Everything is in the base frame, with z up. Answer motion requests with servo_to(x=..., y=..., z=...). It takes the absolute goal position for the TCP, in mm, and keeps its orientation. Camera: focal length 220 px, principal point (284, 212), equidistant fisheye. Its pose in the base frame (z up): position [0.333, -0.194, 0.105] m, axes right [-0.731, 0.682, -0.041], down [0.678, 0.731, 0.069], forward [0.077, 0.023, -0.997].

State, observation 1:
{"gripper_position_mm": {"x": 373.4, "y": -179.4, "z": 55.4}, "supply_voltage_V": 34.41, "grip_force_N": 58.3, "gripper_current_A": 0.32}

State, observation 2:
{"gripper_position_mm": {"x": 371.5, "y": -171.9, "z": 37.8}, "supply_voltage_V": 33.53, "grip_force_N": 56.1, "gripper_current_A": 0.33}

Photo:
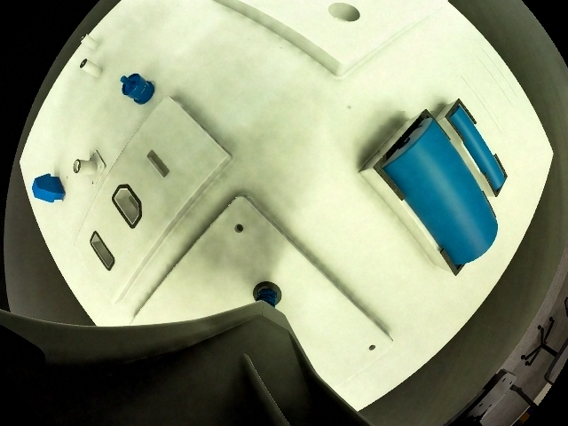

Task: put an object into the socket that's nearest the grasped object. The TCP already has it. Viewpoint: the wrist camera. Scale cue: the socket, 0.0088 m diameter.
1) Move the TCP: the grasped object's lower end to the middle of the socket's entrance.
servo_to(x=371.5, y=-172.0, z=36.5)
